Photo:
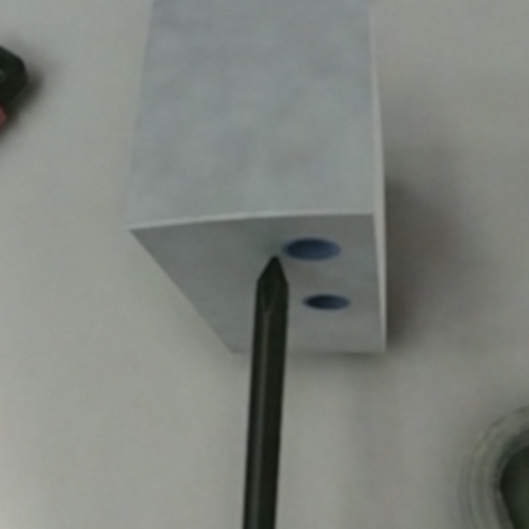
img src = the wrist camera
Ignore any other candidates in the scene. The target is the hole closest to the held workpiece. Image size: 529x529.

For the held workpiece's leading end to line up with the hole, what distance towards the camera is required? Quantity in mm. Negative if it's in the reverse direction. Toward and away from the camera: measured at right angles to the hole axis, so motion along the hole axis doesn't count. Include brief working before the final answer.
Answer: Leading end at (274, 256), hole at (311, 249)
Gap along the axis ≈ 0.2 mm
Pushed straight in, it lands at (274, 255)
Its miss has a component of 6.7 px away from the camera
Scale that way ≈ 3.23 px/mm
Offset = 6.7 / 3.23 = 2.1 mm
So: 2.1
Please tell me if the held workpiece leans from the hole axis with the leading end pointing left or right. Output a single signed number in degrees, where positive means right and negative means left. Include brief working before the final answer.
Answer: Leading end at (274, 256)
30 mm back along its center line: (261, 487)
If it were straight, that would be at (268, 486)
The difference has a component of 7.9 px left
At about 8.17 px/mm, that's 7.9 / 8.17 = 1.0 mm
Its back end leans asin(1.0 / 30) = 2° that way, so its leading end points right
So: 2
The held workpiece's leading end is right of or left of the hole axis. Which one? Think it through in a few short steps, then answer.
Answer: Leading end at (274, 256), hole at (311, 249)
Gap along the axis ≈ 0.2 mm
Pushed straight in, it lands at (274, 255)
Its miss has a component of 36.1 px left
Scale that way ≈ 8.11 px/mm
Offset = 36.1 / 8.11 = 4.5 mm
So: left
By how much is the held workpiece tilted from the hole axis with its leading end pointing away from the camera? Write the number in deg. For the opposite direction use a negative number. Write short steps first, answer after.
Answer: If it were straight, the held workpiece would be seen about 65° from end-on
It's seen about 74° from end-on
Its back end leans 74 - 65 = 9° away from the camera, so its leading end points towards the camera
So: -9
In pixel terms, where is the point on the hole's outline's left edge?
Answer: (286, 248)
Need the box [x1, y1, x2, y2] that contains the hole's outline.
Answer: [286, 239, 334, 259]
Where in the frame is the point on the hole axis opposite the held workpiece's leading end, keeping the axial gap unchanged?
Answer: (310, 250)
